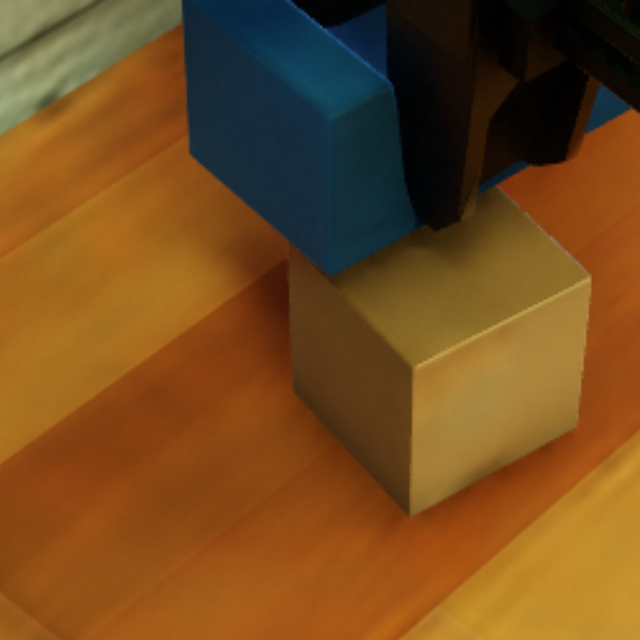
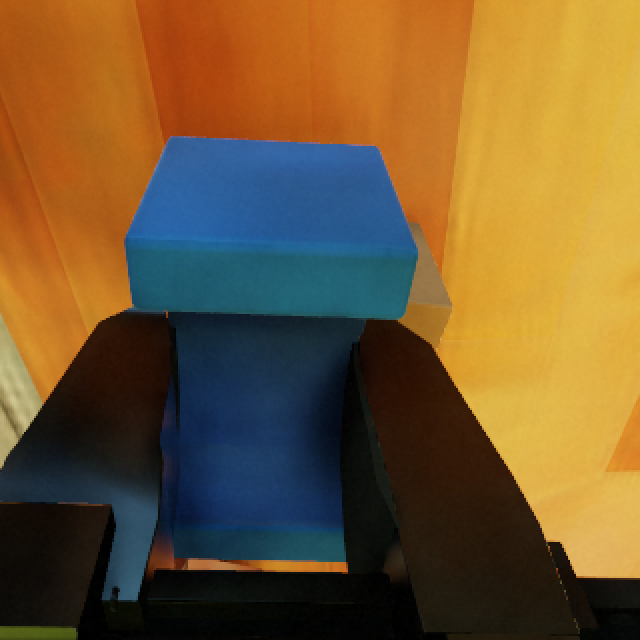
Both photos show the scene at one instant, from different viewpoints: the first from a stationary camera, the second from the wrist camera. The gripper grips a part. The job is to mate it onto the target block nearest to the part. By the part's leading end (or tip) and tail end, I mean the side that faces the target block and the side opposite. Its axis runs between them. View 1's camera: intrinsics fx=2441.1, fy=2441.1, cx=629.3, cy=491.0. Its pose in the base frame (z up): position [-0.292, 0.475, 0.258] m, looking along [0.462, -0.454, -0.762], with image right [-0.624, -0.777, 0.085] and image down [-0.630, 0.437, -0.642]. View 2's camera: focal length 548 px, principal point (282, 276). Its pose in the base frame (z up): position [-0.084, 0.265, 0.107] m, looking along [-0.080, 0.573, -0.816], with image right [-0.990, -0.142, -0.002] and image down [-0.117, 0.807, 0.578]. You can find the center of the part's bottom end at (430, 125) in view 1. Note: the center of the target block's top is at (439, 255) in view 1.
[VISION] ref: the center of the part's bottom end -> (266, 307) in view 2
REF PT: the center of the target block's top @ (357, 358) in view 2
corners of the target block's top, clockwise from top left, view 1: (281, 235), (464, 150), (597, 276), (411, 370)
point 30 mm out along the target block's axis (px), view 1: (445, 80)
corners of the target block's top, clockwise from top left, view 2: (293, 287), (457, 306), (410, 417), (271, 404)
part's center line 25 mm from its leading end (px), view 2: (263, 422)
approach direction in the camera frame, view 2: [0.00, -0.58, 0.82]
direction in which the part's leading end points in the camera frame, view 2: [-0.01, -0.57, 0.83]
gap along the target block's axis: 0.3 cm
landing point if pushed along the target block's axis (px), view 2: (267, 297)
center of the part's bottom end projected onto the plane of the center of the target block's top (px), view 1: (430, 140)
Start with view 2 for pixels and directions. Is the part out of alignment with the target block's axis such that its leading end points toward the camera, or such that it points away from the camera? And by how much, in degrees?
away, 1°
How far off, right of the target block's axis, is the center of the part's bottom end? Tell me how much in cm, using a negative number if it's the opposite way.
-1.6
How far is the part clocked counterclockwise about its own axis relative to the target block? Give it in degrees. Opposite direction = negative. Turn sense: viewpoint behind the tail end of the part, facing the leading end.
5
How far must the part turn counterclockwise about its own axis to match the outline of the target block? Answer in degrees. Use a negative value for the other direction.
-5
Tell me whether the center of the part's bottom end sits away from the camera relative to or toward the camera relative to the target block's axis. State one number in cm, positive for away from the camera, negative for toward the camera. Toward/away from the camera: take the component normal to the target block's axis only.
-1.6
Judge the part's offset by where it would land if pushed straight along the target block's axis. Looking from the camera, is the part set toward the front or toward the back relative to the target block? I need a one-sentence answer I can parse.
It is set toward the front.
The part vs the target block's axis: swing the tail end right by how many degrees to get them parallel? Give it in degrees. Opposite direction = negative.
-1
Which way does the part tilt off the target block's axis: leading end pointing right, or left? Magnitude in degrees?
left, 1°
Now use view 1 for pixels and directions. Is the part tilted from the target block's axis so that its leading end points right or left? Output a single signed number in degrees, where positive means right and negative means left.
-1
